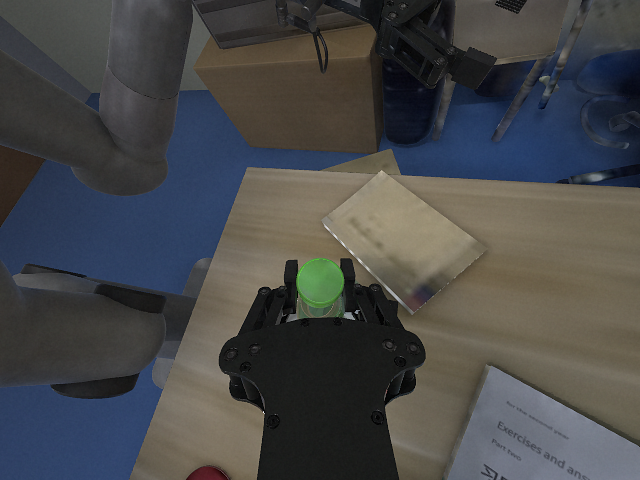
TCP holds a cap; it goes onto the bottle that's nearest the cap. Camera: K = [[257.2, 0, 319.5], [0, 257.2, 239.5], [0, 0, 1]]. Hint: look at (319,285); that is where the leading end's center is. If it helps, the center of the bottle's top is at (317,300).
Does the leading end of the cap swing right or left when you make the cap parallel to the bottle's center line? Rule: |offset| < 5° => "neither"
right
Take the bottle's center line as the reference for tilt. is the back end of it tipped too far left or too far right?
right
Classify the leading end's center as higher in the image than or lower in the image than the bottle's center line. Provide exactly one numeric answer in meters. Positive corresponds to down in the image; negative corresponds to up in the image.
-0.0093
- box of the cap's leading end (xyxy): [297, 263, 342, 308]
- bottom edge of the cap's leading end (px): (319,308)
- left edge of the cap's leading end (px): (297,285)
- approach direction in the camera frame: [0.25, 0.35, 0.90]
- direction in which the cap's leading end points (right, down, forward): [0.00, 0.35, 0.94]
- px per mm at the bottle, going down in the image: 1.5
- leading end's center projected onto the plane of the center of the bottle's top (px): (321,286)
